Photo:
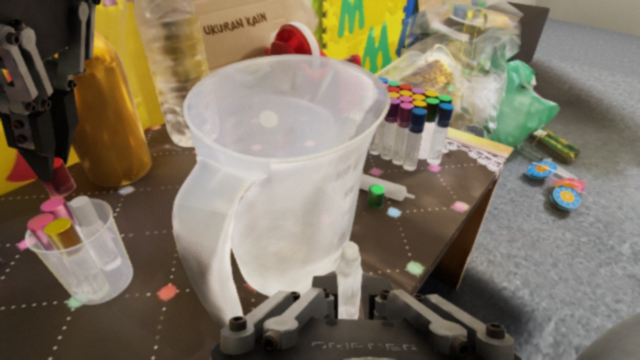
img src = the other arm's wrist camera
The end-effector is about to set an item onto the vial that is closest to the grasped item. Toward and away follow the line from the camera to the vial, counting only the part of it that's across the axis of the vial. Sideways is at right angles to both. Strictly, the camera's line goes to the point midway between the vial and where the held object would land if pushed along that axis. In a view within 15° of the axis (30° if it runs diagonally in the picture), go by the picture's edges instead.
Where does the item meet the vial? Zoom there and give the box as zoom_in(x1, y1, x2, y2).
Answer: zoom_in(30, 130, 130, 230)
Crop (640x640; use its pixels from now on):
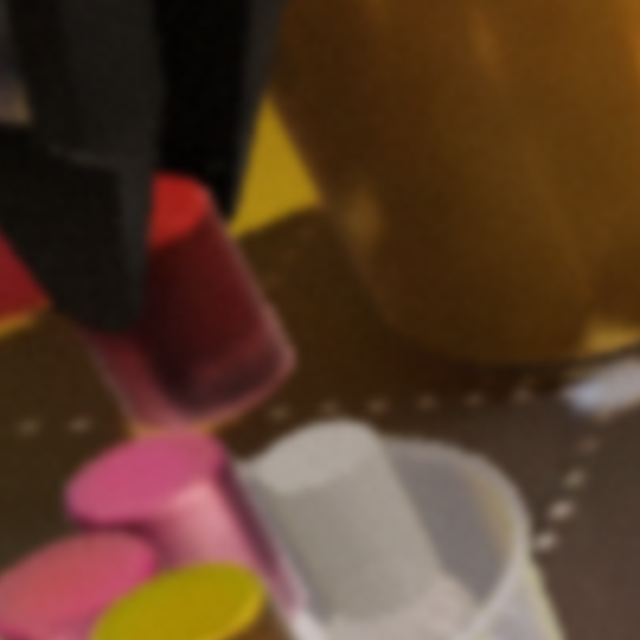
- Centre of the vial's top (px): x=316, y=455
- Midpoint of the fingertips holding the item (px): x=150, y=287
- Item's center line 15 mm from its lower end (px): x=152, y=276
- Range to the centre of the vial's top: 33.3 cm
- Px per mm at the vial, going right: 9.9
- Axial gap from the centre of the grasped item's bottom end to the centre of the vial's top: 13 mm
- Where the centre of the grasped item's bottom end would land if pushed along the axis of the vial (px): x=258, y=468

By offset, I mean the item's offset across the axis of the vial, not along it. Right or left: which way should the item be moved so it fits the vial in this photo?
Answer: right

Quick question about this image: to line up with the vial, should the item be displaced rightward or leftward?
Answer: It should be displaced rightward.
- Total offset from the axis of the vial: 6 mm
